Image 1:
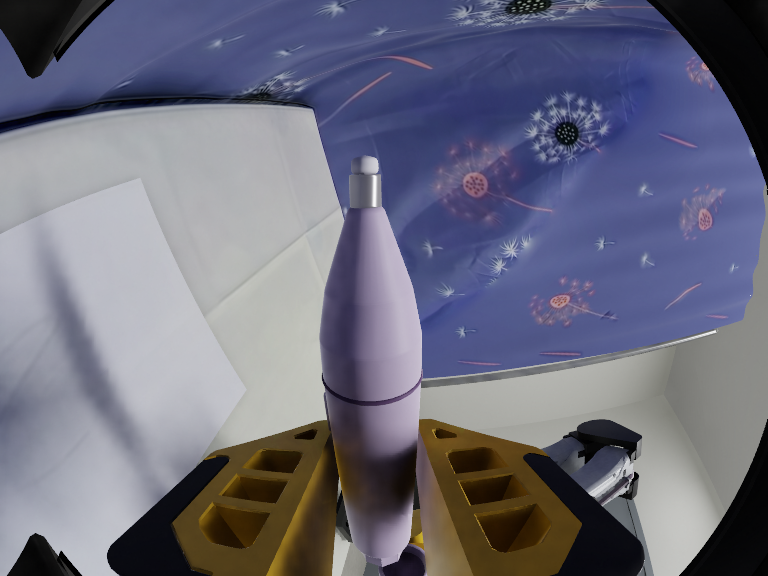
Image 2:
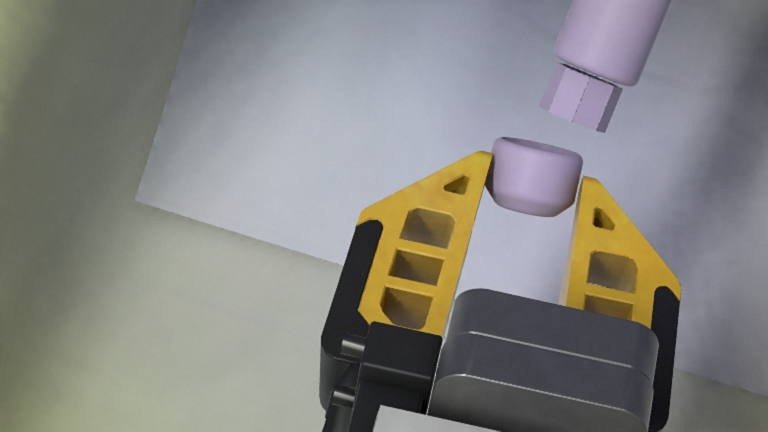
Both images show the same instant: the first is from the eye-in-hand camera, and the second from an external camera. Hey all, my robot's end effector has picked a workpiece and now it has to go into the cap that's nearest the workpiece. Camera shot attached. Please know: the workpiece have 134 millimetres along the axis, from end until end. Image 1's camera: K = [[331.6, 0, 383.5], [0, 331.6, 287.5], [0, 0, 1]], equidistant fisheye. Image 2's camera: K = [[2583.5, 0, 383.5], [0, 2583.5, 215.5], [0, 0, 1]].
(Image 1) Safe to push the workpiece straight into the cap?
No. Swing the workpiece's tail end 9.7 degrees toward the bottom of the picture, pivoting on its leading end. Move the workpiece 9.0 mm to the right and 6.0 mm toward the bottom of the picture. Then slide it straight in.
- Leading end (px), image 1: (381, 548)
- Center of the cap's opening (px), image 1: (404, 565)
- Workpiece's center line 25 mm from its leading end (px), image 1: (380, 520)
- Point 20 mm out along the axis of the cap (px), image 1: (406, 554)
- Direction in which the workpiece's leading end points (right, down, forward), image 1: [0.02, 0.94, 0.35]
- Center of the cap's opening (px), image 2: (539, 146)
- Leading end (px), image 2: (571, 119)
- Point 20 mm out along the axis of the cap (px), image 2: (558, 62)
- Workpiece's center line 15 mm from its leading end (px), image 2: (595, 60)
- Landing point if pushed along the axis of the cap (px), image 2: (565, 148)
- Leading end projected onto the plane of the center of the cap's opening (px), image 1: (382, 552)
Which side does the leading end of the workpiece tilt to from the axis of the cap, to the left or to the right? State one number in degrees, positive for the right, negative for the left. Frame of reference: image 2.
-9.7
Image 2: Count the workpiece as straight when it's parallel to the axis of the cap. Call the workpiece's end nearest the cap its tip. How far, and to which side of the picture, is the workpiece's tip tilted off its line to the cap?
9.7° to the left
